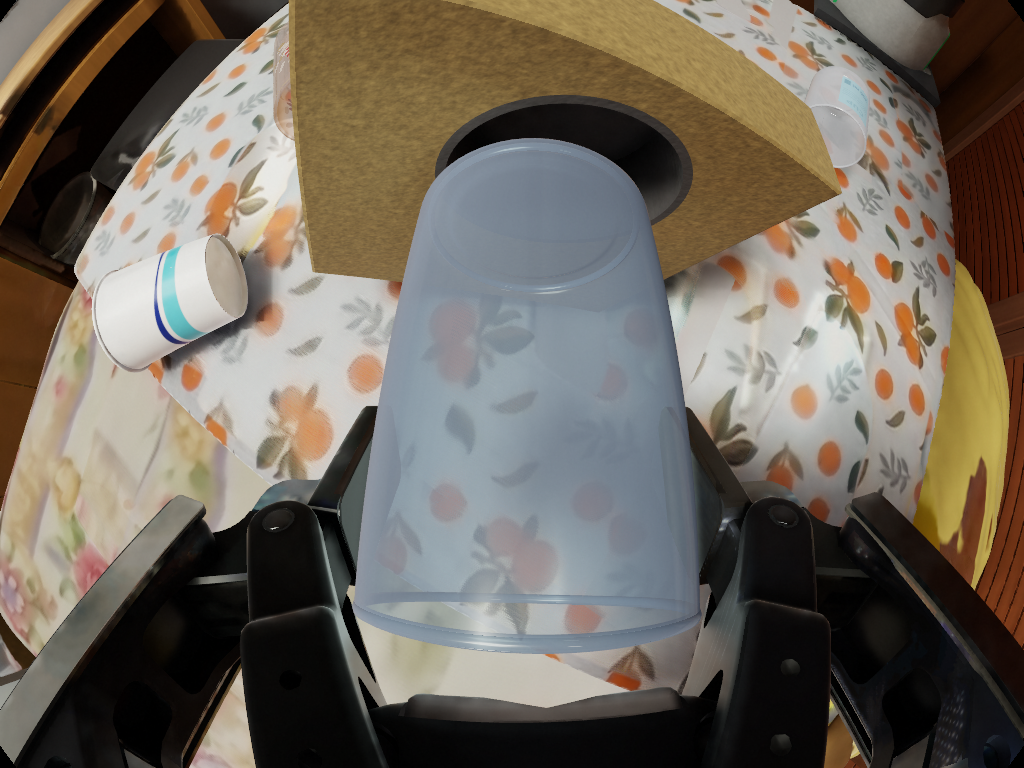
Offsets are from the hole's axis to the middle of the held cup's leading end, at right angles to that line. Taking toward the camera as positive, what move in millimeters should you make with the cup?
2.5 mm
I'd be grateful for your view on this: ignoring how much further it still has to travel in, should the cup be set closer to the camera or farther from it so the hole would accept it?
closer
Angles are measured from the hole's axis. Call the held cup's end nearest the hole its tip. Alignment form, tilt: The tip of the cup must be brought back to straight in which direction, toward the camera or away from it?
The tip must be brought back 15° toward the camera.
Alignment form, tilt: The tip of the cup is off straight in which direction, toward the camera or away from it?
The tip is off straight by 15° away from the camera.
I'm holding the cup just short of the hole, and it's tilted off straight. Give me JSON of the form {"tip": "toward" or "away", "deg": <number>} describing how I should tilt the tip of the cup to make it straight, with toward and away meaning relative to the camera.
{"tip": "toward", "deg": 15}
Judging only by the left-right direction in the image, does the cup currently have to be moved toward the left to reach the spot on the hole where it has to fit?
No
